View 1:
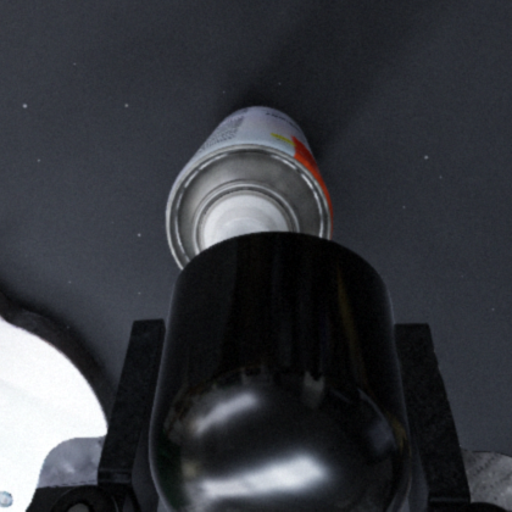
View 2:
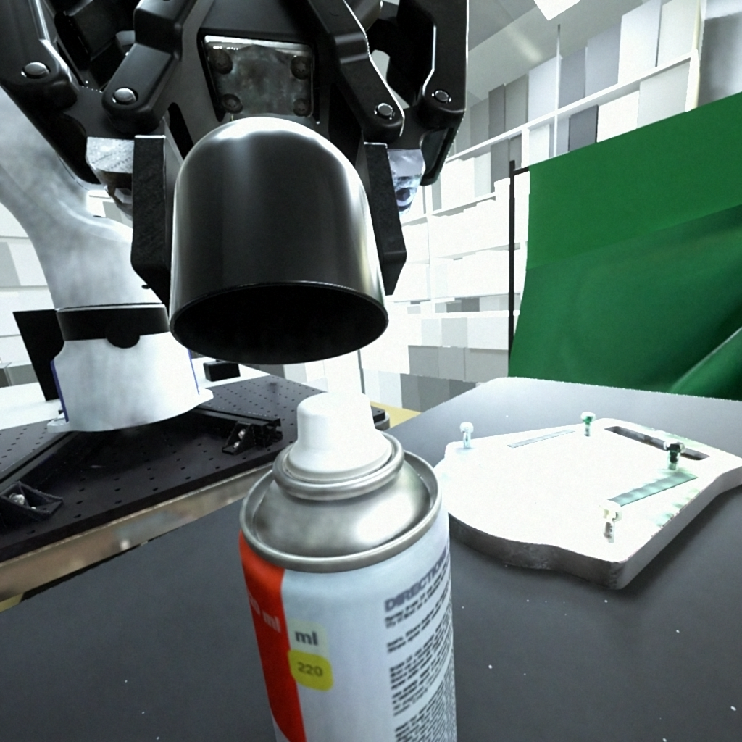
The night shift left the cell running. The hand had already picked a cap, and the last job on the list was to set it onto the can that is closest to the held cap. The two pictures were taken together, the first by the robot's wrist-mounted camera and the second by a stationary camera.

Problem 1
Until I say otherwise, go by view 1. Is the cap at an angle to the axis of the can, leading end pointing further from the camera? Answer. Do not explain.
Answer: No

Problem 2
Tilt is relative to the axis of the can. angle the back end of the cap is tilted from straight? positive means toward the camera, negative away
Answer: -26°

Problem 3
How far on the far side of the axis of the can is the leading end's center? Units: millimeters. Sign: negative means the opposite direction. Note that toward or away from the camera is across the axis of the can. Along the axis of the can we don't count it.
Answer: 10
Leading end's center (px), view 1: (279, 311)
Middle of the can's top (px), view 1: (244, 249)
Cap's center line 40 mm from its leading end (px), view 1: (277, 475)
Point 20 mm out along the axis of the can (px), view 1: (240, 275)
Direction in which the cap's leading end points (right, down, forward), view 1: [0.10, -0.58, 0.81]
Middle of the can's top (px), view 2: (332, 400)
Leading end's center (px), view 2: (288, 336)
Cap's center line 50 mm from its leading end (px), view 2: (276, 179)
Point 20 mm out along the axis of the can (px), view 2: (323, 317)
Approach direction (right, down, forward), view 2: [0.08, 0.97, 0.21]
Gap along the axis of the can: 16 mm
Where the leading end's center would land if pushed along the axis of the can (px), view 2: (296, 393)
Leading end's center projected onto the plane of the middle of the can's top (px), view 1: (278, 288)
